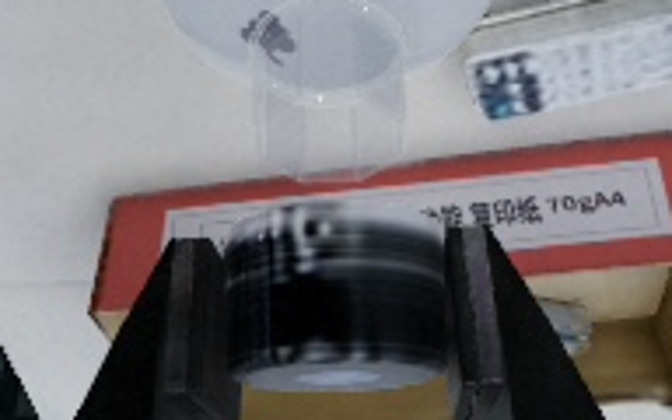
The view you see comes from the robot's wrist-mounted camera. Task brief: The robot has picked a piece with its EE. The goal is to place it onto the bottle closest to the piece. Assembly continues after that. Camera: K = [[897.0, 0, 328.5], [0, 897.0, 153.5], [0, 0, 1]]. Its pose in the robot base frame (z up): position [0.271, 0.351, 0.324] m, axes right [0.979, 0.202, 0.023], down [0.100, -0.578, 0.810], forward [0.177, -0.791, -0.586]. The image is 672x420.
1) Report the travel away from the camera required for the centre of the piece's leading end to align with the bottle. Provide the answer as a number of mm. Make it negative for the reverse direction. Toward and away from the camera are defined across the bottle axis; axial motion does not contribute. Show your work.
Leading end at (333, 235), bottle at (329, 141)
Gap along the axis ≈ 19.9 mm
Pushed straight on, it lands at (330, 127)
Its miss has a component of 14.8 px closer to the camera
Scale that way ≈ 3.78 px/mm
Offset = 14.8 / 3.78 = 3.9 mm
Answer: 3.9
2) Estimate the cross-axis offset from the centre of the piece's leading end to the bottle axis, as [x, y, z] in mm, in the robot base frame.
[0.7, -3.9, 0.0]
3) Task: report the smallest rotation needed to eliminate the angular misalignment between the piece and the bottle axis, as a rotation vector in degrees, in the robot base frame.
[-13, -3, 0]
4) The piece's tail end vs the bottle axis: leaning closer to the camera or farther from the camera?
farther
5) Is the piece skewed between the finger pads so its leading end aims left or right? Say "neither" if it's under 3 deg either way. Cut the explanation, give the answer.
neither
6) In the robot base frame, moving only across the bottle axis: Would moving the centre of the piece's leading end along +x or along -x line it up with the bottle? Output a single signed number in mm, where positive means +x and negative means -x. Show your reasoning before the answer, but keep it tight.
Move right ≈ -0.2 mm, along [0.98, 0.22, 0.00]
Move farther from the camera ≈ 3.9 mm, along [0.22, -0.98, 0.00]
x: -0.2 × 0.98 + 3.9 × 0.22 = 0.7 mm
Answer: 0.7
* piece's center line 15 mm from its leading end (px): (336, 339)
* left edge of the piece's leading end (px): (223, 238)
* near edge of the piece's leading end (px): (332, 199)
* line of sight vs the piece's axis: 73 deg
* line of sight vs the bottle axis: 53 deg
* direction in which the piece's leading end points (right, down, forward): [-0.02, -0.93, 0.38]
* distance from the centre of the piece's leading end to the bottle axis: 3.9 mm
